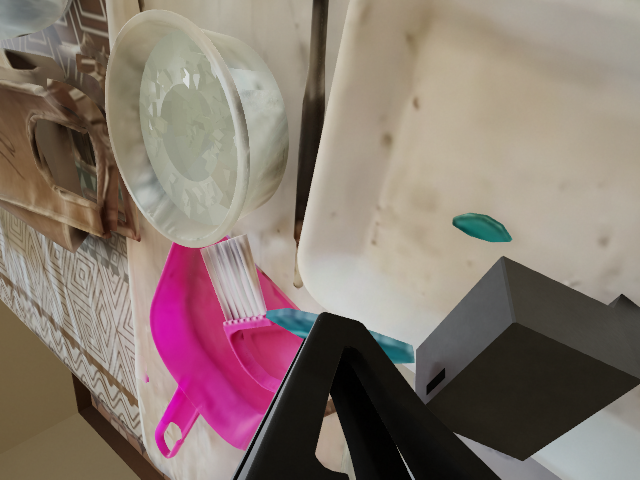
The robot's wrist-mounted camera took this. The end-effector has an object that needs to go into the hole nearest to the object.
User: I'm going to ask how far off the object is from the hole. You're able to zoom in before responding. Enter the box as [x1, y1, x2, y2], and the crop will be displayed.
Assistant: [370, 300, 480, 410]
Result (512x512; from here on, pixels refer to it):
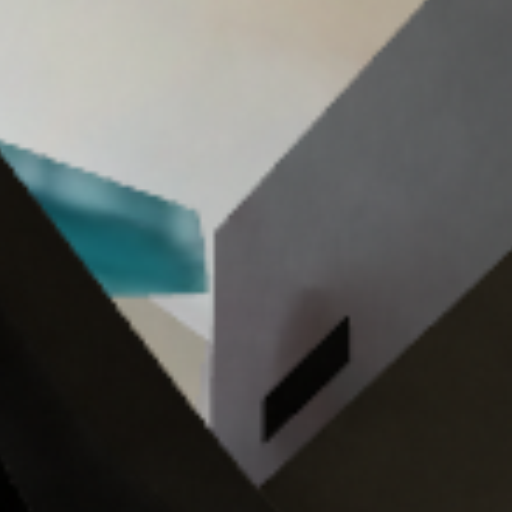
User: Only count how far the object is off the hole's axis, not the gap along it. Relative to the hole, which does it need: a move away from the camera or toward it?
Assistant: toward
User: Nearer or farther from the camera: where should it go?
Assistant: nearer
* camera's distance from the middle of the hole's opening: 16.4 cm
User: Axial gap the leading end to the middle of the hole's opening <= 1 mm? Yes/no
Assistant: no
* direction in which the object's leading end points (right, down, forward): [0.92, 0.32, 0.24]
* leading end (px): x=210, y=271
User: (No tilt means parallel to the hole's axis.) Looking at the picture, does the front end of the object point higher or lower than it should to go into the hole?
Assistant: higher
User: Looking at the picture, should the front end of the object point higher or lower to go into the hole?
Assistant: lower
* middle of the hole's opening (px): x=305, y=380
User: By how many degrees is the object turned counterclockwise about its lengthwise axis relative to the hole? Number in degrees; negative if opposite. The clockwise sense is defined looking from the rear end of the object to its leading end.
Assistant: +5
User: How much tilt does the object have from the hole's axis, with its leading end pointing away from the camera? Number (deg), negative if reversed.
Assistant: +7
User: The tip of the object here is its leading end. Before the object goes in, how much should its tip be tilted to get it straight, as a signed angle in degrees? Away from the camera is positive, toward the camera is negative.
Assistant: -7°
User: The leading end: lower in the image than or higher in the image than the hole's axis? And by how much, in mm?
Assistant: 4.2 mm higher
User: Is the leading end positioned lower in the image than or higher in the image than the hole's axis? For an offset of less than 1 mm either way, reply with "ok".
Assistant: higher
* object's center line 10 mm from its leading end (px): x=83, y=232
